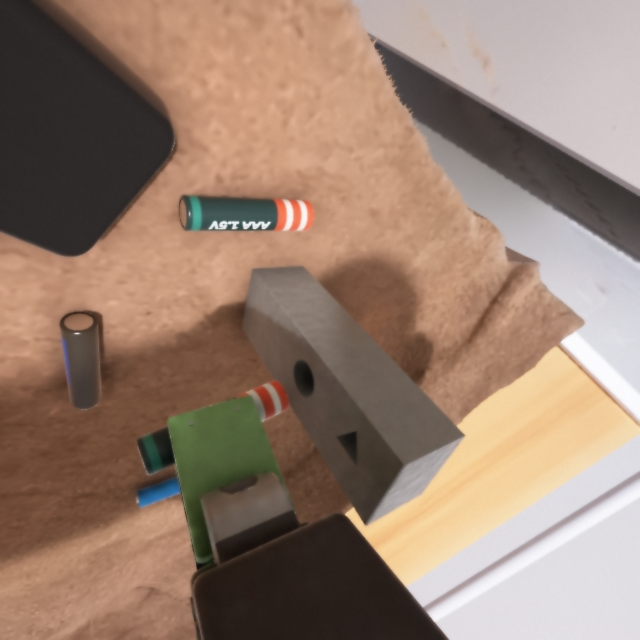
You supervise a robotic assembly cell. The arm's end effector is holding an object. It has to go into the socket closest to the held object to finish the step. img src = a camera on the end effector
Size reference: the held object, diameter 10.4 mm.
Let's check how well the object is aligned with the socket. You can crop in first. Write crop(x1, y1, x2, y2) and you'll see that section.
crop(230, 340, 330, 440)
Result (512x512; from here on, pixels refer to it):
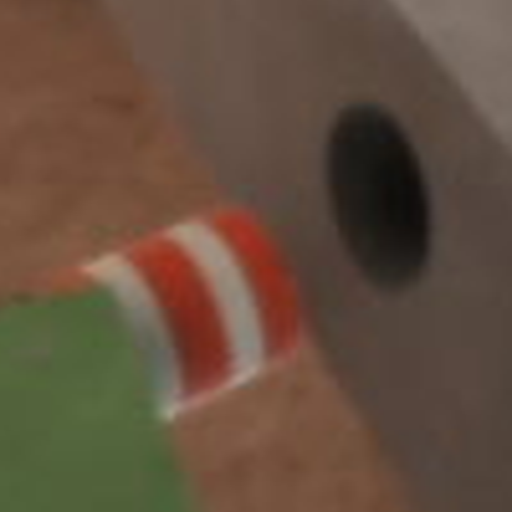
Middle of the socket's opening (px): (376,197)
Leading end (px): (276,274)
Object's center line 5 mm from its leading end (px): (207,305)
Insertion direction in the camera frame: [0.82, -0.12, 0.55]
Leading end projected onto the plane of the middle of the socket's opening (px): (365,250)
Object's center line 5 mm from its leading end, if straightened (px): (206,293)
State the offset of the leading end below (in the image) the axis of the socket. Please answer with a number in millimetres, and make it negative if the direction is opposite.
3.1
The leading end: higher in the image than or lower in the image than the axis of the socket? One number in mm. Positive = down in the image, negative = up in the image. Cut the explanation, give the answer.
3.1
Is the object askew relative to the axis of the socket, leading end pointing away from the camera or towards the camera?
Towards
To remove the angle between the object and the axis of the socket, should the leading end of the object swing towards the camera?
No
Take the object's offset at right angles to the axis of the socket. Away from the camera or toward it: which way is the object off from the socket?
away
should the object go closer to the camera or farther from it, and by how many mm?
closer to the camera, 3.2 mm
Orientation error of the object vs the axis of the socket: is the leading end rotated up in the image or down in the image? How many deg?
9° up
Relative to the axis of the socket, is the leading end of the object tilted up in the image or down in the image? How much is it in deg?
9° up
